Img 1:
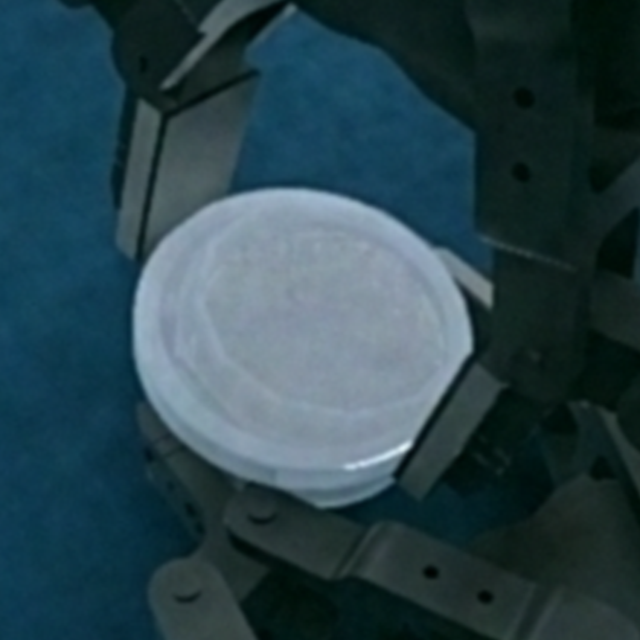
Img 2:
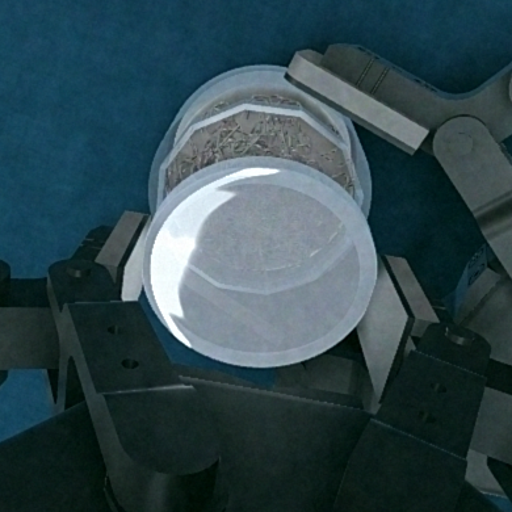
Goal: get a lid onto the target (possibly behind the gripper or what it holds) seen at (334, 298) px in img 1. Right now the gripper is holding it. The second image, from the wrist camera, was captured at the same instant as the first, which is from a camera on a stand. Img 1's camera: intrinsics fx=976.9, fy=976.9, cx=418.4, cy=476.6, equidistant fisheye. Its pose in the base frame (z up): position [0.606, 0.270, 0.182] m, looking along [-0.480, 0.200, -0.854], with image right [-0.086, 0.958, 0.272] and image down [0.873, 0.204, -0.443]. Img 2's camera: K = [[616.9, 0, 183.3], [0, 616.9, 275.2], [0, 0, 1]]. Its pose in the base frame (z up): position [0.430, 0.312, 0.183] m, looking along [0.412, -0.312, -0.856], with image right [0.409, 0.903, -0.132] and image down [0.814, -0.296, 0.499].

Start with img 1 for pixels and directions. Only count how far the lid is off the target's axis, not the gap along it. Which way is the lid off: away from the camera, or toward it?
toward
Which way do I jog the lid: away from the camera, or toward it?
away
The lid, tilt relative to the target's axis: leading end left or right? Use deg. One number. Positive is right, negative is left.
0
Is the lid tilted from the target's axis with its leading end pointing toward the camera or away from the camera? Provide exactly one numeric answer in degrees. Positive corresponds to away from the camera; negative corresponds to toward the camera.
1
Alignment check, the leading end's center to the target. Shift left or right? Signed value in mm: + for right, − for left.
3.6
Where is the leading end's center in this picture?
(300, 338)
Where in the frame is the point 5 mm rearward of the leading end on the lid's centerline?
(305, 322)
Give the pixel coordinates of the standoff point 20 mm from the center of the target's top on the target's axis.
(357, 231)
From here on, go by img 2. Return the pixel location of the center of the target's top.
(256, 207)
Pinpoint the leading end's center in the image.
(256, 263)
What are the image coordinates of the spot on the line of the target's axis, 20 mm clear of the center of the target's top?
(254, 242)
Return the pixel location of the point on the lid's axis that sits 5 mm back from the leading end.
(256, 273)
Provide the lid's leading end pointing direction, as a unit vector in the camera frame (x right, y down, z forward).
[0.13, -0.52, 0.84]
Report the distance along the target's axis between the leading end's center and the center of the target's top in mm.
3.8 mm
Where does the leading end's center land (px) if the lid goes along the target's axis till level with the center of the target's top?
(257, 256)
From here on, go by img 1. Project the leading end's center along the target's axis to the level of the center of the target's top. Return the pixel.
(297, 349)
